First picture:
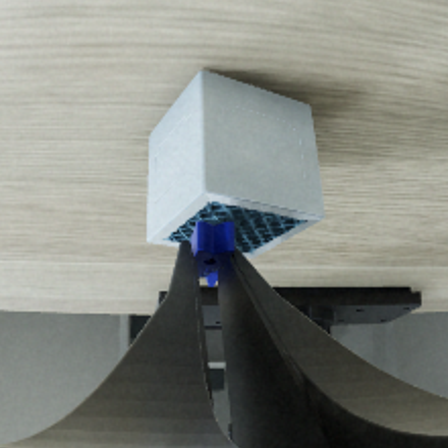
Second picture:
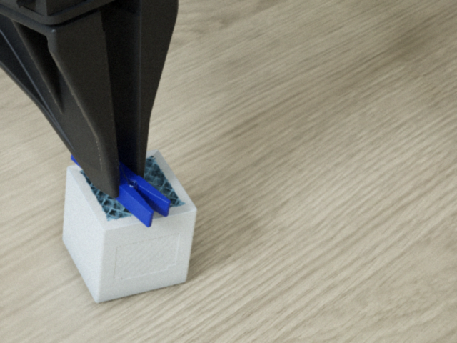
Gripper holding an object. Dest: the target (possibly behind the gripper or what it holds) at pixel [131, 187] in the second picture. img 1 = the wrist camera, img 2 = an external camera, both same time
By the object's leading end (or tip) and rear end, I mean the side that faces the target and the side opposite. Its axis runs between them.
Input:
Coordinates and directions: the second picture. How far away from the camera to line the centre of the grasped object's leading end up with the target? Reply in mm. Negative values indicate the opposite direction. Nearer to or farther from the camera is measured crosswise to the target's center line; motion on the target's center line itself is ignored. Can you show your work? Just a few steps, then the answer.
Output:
The second picture: leading end at [117, 188], target at [131, 187]
The first picture: leading end at [204, 244], target at [232, 230]
Let g be the gap along the axis, d the offset away from the second picture's camera, and s the offset to the right in the second picture
s ≈ -5.4 mm
In the second picture it looks -0.8 mm out along the axis: 0.77 g + 0.64 d = -0.8
In the first picture it looks 3.6 mm out along the axis: 0.93 g - 0.2 d + 0.31 s = 3.6
Solving: g = 4.3 mm, d = -6.4 mm
Final answer: 6.4
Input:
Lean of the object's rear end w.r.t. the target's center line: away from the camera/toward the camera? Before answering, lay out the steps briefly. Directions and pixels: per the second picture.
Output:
If it were straight, the object would be seen about 50° from end-on
It's seen about 46° from end-on
Its rear end leans 50 - 46 = 4° toward the camera, so its leading end points away from the camera
Final answer: toward
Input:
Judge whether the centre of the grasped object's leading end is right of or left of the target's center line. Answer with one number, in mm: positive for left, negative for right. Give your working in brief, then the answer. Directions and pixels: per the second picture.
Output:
Leading end at [117, 188], target at [131, 187]
Gap along the axis ≈ 4.3 mm
Pushed straight on, it lands at [116, 196]
Its miss has a component of 14.1 px left
Scale that way ≈ 2.63 px/mm
Offset = 14.1 / 2.63 = 5.4 mm
Final answer: 5.4
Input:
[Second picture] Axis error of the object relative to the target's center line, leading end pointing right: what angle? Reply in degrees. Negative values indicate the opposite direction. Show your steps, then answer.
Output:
Leading end at [117, 188]
10 mm back along its center line: [120, 169]
If it were straight, that would be at [119, 167]
The difference has a component of 1.2 px right
At about 2.7 px/mm, that's 1.2 / 2.7 = 0.4 mm
Its rear end leans asin(0.4 / 10) = 2° that way, so its leading end points left
Final answer: -2
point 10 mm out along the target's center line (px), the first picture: [234, 263]
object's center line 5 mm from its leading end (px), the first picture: [204, 261]
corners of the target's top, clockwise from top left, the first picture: [144, 242], [203, 190], [328, 217], [253, 258]
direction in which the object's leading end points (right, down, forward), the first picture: [0.00, -0.96, 0.27]
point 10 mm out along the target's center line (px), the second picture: [133, 167]
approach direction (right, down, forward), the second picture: [-0.13, 0.77, 0.62]
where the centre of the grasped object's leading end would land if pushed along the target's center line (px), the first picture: [204, 230]
